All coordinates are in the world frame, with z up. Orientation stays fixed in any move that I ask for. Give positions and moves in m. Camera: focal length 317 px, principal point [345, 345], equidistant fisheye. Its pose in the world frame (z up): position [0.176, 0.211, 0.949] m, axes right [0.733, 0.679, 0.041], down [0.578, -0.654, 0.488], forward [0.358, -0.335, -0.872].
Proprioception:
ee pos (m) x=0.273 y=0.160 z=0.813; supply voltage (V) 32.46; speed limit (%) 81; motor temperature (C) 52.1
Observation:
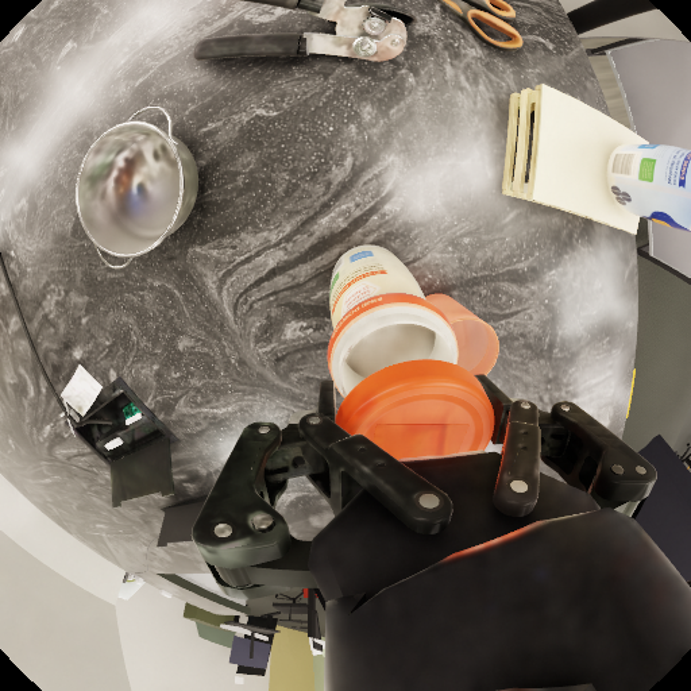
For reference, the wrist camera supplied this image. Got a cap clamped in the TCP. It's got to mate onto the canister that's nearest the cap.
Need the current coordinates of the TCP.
x=0.273 y=0.160 z=0.813
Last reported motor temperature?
52.1 C
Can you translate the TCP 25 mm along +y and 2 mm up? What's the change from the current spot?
x=0.000 y=0.025 z=0.002
